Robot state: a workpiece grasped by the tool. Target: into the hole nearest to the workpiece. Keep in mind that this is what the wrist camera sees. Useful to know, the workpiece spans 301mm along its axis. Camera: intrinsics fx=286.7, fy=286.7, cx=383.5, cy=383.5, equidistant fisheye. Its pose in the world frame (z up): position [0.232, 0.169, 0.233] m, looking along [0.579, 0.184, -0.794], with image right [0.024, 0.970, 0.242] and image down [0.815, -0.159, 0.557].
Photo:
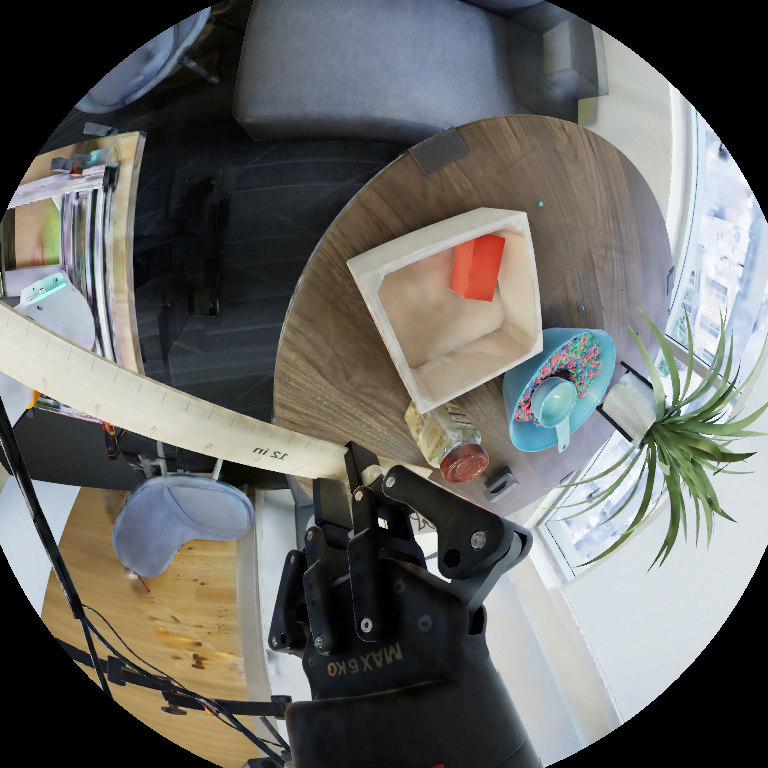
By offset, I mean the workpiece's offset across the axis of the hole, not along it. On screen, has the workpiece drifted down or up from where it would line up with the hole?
Down
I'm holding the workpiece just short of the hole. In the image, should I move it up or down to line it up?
up
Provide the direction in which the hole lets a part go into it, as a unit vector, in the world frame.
[0.72, 0.65, -0.23]
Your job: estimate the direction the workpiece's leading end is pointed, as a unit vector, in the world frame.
[0.72, 0.65, -0.24]
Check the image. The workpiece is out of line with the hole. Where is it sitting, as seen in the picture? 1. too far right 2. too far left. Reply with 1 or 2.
2
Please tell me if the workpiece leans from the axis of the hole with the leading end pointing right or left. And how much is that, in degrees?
left, 0.5°
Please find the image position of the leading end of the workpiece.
(419,481)
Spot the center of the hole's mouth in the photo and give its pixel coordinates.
(498,488)
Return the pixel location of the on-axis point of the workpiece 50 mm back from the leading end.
(384,476)
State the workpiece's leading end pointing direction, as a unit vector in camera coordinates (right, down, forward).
[0.59, 0.35, 0.73]
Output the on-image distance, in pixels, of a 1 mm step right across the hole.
0.6
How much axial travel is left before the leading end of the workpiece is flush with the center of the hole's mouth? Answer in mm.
Unclear when looking along the axis: probably 217 to 265 mm. A look from the side would help.
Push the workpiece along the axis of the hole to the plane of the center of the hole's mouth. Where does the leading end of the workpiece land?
(495,490)
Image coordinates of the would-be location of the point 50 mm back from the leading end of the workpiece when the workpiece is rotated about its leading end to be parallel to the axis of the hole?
(383,475)
